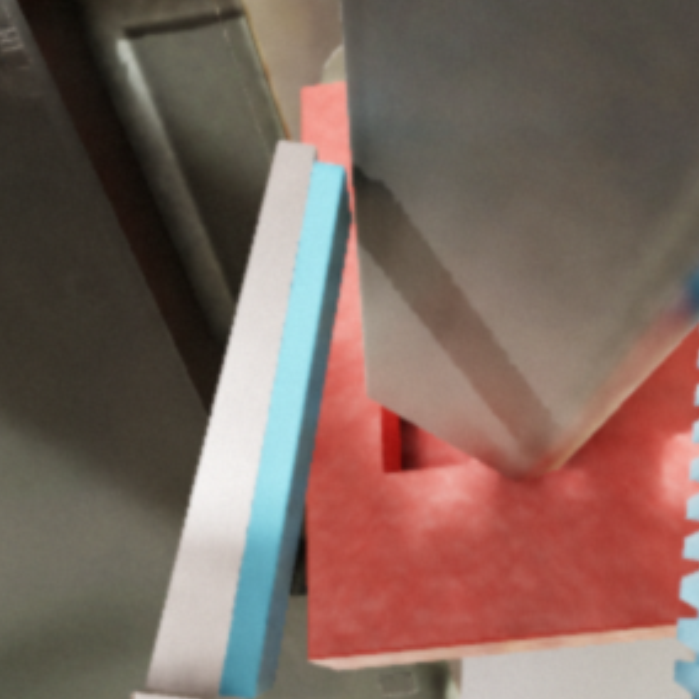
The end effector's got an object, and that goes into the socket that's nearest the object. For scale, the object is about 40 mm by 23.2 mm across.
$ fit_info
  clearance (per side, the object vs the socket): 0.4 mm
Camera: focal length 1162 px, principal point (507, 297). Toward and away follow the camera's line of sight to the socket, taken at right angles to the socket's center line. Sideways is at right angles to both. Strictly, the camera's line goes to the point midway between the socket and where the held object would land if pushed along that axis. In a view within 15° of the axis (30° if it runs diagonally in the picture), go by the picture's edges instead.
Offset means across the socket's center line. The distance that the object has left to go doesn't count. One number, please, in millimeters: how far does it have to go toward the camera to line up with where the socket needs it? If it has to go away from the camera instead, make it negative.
-2 mm

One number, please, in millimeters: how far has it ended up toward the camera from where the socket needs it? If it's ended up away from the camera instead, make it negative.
+2 mm

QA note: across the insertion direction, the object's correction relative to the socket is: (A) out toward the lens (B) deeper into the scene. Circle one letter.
B

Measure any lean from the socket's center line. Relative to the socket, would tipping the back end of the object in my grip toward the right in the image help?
No

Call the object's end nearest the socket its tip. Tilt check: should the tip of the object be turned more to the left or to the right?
right

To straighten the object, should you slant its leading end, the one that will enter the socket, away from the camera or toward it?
toward

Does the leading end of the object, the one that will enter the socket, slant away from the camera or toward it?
away

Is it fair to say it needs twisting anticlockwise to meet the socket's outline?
Yes

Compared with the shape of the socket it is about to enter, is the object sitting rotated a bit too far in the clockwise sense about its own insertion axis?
Yes

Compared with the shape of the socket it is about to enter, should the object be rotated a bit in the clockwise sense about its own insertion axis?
No

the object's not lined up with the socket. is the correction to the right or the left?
to the left

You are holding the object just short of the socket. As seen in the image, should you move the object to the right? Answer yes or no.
No

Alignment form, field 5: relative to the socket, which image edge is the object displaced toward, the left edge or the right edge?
Right edge
